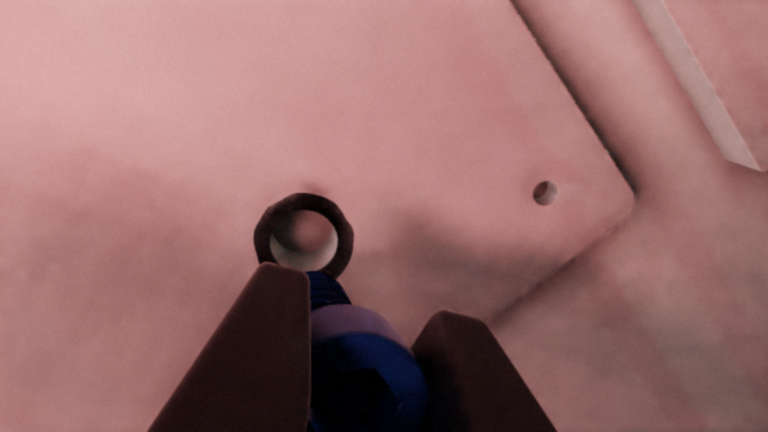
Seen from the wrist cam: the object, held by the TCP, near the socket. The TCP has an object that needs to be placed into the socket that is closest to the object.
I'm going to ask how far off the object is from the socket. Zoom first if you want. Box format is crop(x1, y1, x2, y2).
crop(100, 102, 430, 432)
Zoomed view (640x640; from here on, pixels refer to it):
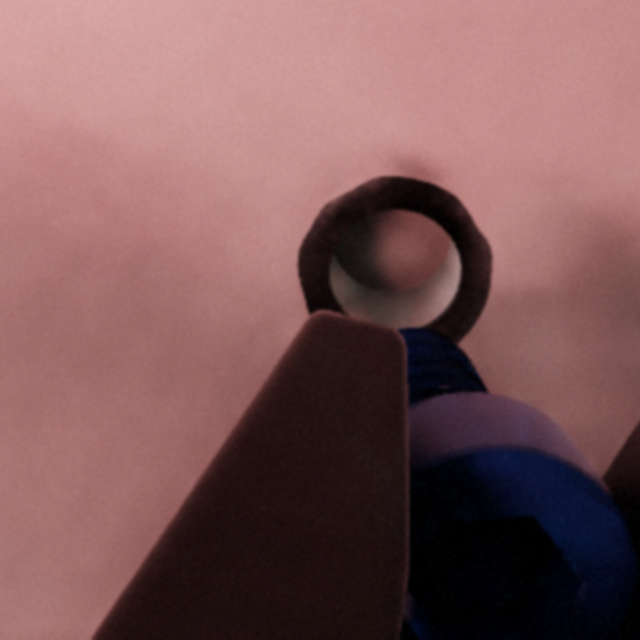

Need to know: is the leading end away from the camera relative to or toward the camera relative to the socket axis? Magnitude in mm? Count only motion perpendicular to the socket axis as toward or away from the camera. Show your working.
Leading end at (407, 392), socket at (395, 273)
Gap along the axis ≈ 15.5 mm
Pushed straight in, it lands at (398, 309)
Its miss has a component of 35.7 px away from the camera
Scale that way ≈ 14.2 px/mm
Offset = 35.7 / 14.2 = 2.5 mm
Final answer: Away, 2.5 mm

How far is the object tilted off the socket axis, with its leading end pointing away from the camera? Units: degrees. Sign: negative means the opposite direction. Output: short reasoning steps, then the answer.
Leading end at (407, 392)
20 mm back along its center line: (461, 523)
If it were straight, that would be at (425, 552)
The difference has a component of 22.5 px toward the camera
At about 20.19 px/mm, that's 22.5 / 20.19 = 1.1 mm
Its rear end leans asin(1.1 / 20) = 3° that way, so its leading end points away from the camera
Final answer: 3

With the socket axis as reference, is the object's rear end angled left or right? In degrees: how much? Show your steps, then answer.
Leading end at (407, 392)
20 mm back along its center line: (461, 523)
If it were straight, that would be at (425, 552)
The difference has a component of 39.0 px right
At about 22.26 px/mm, that's 39.0 / 22.26 = 1.8 mm
Its rear end leans asin(1.8 / 20) = 5° that way, so its leading end points left
Final answer: Right, 5°
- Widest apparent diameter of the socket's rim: 133 px
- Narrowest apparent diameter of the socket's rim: 124 px
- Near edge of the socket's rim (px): (388, 209)
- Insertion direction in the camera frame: [-0.13, -0.25, 0.96]
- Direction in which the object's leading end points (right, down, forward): [-0.21, -0.19, 0.96]
